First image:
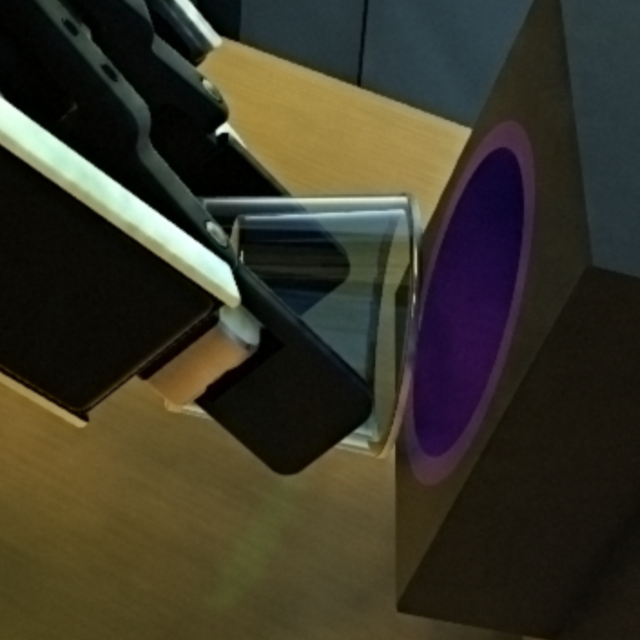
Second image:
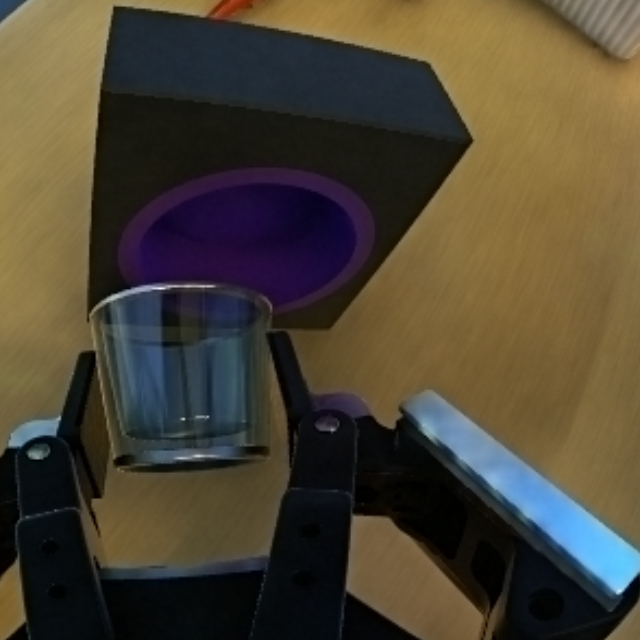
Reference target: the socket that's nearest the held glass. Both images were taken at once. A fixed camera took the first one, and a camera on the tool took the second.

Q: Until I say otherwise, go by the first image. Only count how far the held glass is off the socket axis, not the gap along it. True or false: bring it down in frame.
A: False

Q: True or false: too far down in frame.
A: True

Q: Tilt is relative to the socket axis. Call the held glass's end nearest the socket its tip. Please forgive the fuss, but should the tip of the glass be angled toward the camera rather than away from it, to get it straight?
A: No

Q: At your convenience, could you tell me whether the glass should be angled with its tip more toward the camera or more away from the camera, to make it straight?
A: Away

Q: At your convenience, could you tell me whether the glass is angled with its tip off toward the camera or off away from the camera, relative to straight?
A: Toward

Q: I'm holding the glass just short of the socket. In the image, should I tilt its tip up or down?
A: Down

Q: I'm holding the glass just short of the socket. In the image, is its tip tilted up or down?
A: Up

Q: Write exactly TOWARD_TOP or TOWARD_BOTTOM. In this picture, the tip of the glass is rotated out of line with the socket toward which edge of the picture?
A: TOWARD_TOP

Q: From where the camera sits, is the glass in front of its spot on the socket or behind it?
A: behind

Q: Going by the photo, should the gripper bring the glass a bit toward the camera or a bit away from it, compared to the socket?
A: A bit toward the camera, 25.1 mm.

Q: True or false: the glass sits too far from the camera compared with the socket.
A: True
